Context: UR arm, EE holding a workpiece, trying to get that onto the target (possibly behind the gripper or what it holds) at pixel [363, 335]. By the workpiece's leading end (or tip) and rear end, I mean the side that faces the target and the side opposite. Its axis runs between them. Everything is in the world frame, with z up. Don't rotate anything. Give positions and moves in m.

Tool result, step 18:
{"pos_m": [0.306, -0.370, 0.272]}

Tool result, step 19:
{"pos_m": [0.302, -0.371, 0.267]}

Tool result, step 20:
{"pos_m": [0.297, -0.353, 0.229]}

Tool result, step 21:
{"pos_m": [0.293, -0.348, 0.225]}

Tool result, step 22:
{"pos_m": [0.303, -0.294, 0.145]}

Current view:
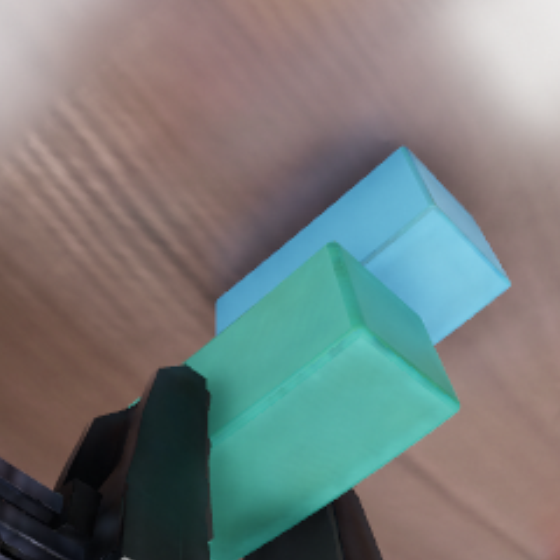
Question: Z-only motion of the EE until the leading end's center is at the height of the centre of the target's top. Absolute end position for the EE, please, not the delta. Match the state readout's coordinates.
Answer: [0.303, -0.294, 0.142]

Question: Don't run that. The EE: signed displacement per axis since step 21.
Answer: [0.010, 0.054, -0.080]

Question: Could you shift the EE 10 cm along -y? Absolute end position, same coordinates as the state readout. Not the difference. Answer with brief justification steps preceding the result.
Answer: Now at [0.303, -0.294, 0.145]
Move by [0.000, -0.100, 0.000]
x: 0.303 + 0.000 = 0.303
y: -0.294 - 0.100 = -0.394
z: 0.145 + 0.000 = 0.145
So: [0.303, -0.394, 0.145]
